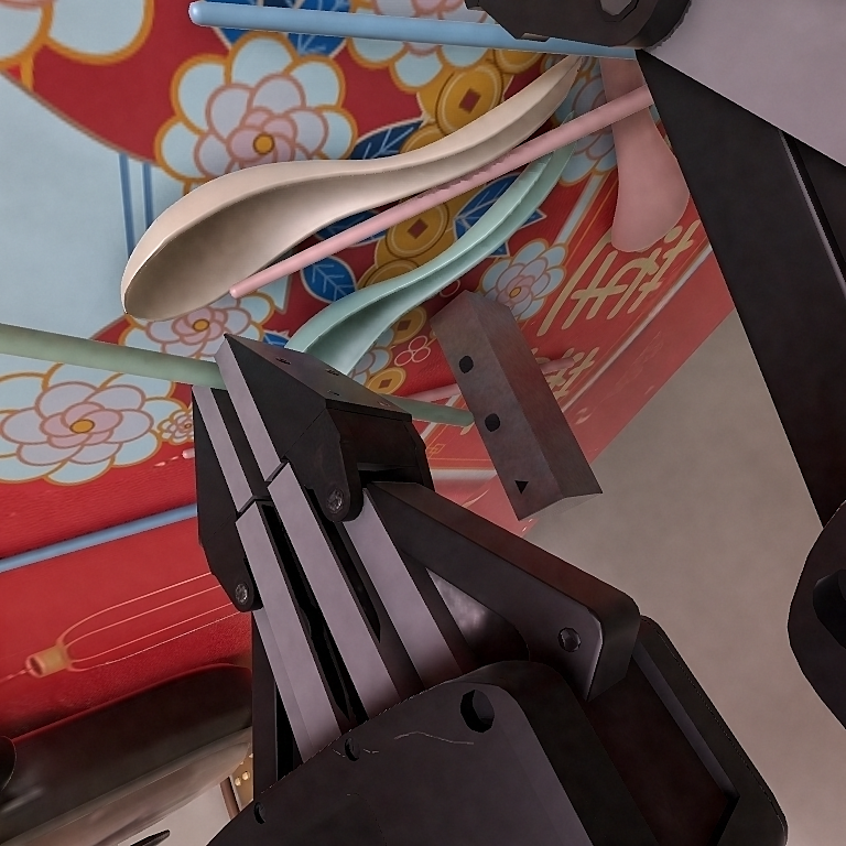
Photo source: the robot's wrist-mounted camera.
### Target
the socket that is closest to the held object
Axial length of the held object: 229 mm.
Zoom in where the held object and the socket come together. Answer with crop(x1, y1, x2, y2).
crop(410, 360, 530, 480)
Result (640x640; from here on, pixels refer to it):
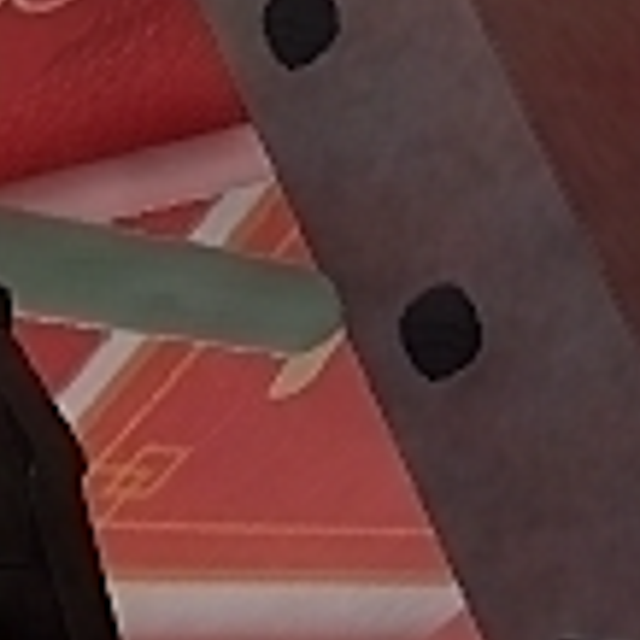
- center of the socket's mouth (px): (441, 332)
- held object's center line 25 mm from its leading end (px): (106, 277)
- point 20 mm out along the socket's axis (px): (285, 319)
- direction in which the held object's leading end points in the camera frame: [0.61, 0.09, 0.79]
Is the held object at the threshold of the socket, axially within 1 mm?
no
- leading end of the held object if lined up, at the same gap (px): (348, 324)
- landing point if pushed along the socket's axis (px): (411, 321)
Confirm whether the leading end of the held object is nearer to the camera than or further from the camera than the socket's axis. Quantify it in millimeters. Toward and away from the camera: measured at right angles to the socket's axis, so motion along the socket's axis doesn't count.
further, 2.7 mm
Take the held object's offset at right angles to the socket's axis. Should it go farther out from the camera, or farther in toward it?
Farther in toward the camera, 2.7 mm.
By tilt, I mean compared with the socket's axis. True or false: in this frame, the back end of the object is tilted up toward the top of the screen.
True
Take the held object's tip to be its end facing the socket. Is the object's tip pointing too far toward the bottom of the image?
Yes
